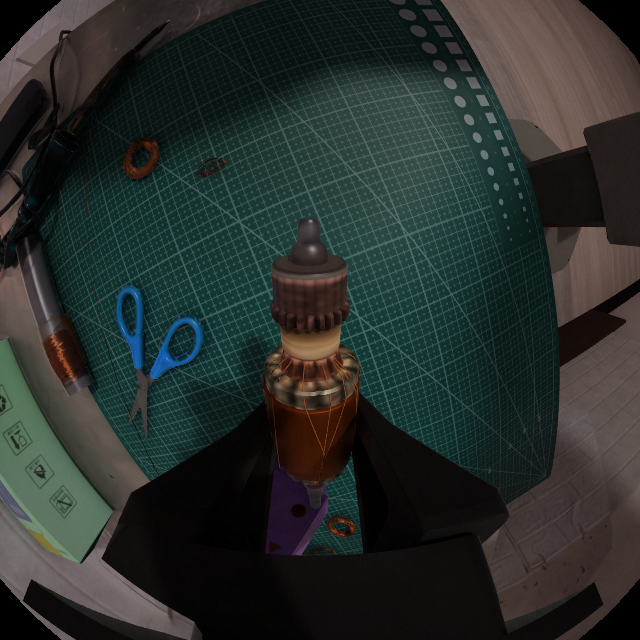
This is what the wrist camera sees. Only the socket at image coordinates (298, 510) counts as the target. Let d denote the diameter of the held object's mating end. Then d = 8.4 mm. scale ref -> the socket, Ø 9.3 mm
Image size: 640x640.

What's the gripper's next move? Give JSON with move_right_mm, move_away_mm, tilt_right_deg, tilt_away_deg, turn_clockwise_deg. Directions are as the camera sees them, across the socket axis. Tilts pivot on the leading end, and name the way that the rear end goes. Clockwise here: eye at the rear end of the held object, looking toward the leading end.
{"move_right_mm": -10.7, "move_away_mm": 2.3, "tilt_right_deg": 0, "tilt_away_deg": -3, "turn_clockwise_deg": 0}
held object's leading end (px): [315, 504]
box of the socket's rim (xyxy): [291, 504, 306, 517]
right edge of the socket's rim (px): [306, 510]
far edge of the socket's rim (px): [297, 504]
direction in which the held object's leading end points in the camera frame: [0.00, 0.88, 0.48]
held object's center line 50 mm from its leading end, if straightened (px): [313, 466]
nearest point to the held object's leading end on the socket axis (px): [297, 502]
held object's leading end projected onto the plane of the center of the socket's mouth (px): [315, 512]
